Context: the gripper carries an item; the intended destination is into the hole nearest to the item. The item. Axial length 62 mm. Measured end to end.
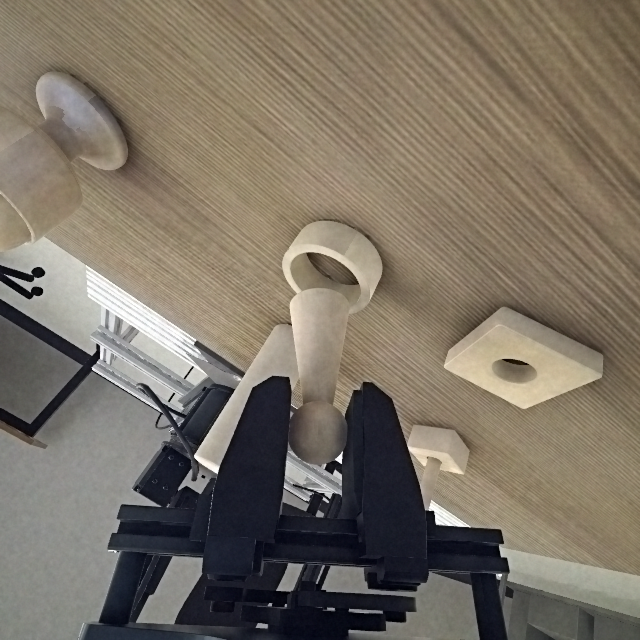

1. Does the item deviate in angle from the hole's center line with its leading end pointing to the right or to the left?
left
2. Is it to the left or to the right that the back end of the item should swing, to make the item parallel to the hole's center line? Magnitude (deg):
21.9° left
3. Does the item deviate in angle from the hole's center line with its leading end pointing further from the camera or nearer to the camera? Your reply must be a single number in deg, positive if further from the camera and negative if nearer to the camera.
10.0
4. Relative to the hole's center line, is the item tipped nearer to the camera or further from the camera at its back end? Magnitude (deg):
10.0° nearer
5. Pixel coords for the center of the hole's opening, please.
[324, 282]
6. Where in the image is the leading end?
[319, 307]
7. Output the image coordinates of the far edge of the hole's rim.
[314, 301]
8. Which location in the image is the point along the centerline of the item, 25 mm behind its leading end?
[318, 360]
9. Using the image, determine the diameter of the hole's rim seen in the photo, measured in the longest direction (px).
77
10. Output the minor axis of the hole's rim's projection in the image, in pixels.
46
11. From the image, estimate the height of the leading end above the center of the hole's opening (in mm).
13
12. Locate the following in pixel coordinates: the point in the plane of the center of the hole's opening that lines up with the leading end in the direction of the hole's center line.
[332, 284]
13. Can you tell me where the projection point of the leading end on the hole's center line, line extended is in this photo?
[311, 304]
